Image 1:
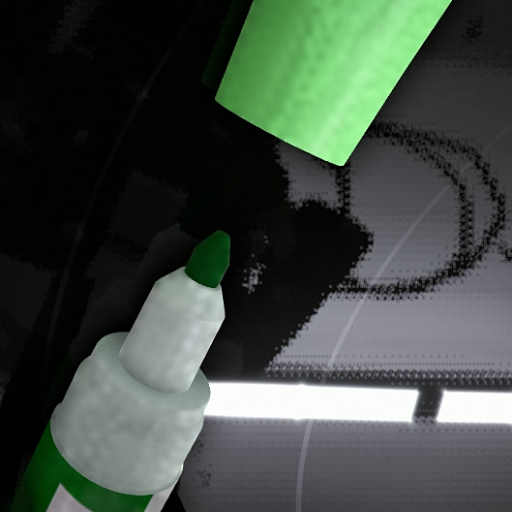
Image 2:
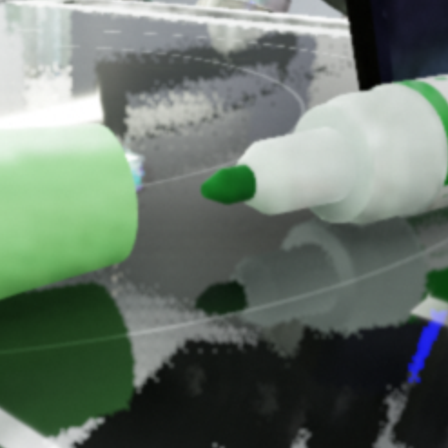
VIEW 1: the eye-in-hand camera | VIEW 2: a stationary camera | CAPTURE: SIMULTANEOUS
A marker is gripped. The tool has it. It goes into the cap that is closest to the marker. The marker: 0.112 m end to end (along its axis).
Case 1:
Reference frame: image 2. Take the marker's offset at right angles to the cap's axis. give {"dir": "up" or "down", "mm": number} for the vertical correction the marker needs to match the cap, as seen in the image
{"dir": "up", "mm": 1.6}
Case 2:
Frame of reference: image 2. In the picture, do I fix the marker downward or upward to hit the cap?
Fix it upward in the picture.
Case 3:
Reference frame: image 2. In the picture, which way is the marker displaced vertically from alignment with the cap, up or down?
Down
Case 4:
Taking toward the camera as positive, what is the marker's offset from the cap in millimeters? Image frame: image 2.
-0.9 mm
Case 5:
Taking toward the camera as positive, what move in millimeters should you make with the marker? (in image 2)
0.9 mm
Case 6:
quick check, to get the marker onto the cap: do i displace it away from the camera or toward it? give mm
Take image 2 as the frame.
toward the camera, 0.9 mm
